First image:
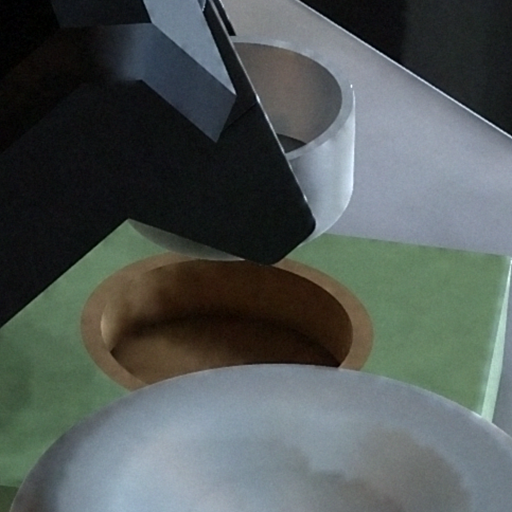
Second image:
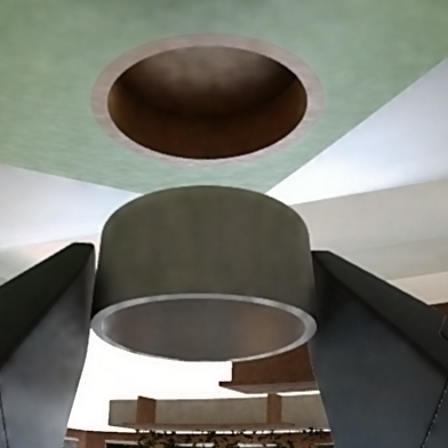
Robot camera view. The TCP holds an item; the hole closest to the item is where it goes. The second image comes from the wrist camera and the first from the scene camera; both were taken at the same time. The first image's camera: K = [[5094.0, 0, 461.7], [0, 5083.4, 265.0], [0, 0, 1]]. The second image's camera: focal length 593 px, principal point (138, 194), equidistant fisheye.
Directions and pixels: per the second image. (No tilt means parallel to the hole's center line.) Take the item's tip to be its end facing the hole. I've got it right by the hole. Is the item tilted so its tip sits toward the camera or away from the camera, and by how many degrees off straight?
Tip away from the camera, 5°

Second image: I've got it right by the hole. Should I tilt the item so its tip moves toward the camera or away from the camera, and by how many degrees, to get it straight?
Tip toward the camera, 5°
